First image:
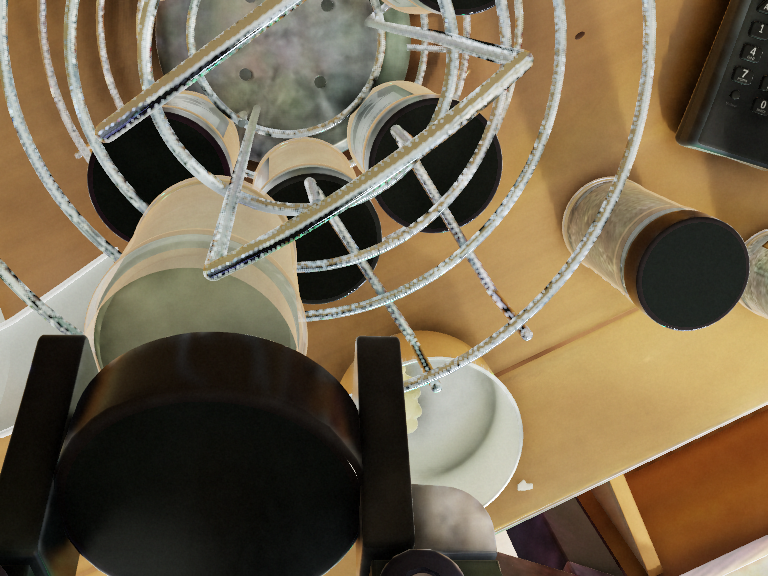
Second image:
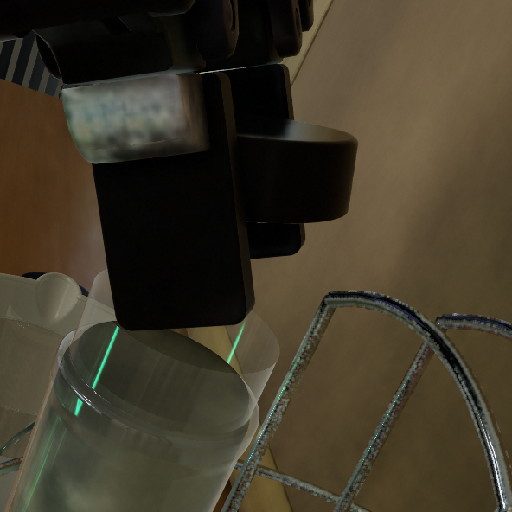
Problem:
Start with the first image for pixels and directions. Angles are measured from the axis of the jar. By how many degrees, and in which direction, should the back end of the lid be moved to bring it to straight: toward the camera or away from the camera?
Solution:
17°, toward the camera
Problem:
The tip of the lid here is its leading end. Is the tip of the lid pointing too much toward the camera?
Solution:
Yes
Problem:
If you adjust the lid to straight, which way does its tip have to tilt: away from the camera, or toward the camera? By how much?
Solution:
Away from the camera, 17 degrees
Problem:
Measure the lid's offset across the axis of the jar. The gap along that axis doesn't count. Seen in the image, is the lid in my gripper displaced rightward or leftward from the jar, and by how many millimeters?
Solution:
Rightward, 6.9 mm
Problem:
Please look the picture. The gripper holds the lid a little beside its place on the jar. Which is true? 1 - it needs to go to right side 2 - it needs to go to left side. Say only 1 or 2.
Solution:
2
